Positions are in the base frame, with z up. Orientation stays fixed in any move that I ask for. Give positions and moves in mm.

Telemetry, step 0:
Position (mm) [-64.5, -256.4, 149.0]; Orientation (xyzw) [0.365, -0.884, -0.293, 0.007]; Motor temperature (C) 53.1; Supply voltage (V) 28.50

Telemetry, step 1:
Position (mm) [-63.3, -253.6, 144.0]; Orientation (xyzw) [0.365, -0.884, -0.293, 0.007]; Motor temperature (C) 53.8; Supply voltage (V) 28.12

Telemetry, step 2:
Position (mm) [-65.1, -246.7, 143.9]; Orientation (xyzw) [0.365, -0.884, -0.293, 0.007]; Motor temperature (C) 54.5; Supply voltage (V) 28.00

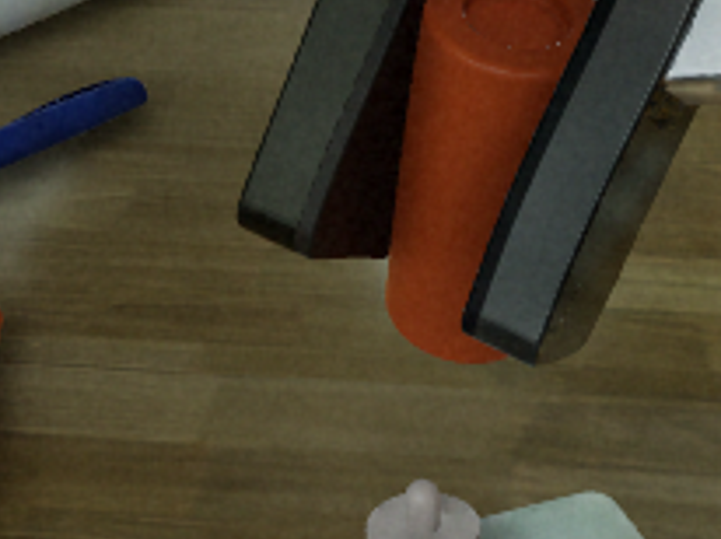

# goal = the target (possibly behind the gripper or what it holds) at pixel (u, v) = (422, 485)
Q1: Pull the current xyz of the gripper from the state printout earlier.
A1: [-65.1, -246.7, 143.9]
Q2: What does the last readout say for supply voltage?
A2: 28.00 V
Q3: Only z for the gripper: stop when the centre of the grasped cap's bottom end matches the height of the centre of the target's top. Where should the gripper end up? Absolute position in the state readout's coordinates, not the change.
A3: [-65.1, -246.7, 127.1]
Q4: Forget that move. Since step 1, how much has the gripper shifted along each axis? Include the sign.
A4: [-1.8, 6.9, -0.1]
